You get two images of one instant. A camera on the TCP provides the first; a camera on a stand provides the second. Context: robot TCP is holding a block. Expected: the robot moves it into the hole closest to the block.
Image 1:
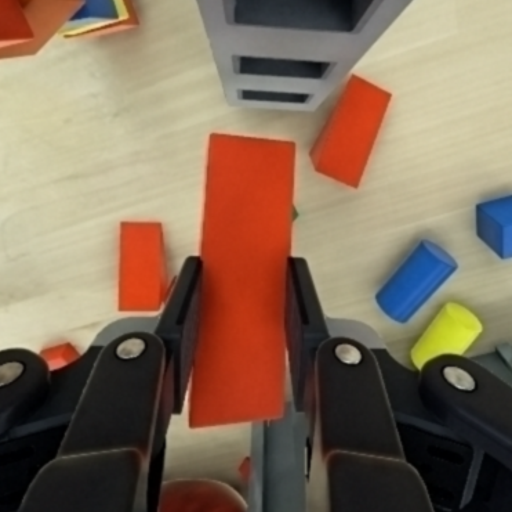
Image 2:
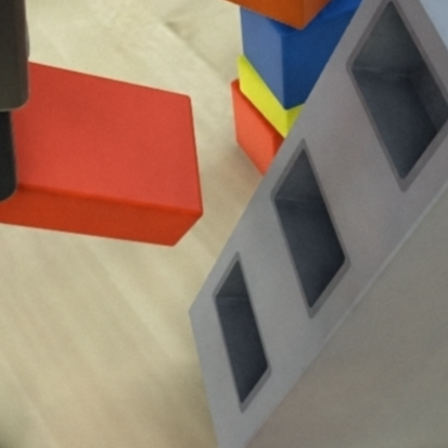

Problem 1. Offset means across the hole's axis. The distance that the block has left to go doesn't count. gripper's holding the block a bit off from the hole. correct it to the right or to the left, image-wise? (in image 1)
to the right
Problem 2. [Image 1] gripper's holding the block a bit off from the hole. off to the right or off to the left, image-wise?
to the left
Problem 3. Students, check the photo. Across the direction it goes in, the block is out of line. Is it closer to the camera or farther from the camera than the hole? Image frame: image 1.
Closer
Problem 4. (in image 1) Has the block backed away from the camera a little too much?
No
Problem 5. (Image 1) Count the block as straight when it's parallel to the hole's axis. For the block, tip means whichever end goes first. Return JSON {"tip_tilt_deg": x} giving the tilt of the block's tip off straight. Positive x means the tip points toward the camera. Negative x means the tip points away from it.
{"tip_tilt_deg": -4}
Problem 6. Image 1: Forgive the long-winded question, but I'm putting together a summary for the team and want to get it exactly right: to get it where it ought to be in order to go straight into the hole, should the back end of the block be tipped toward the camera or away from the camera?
Away
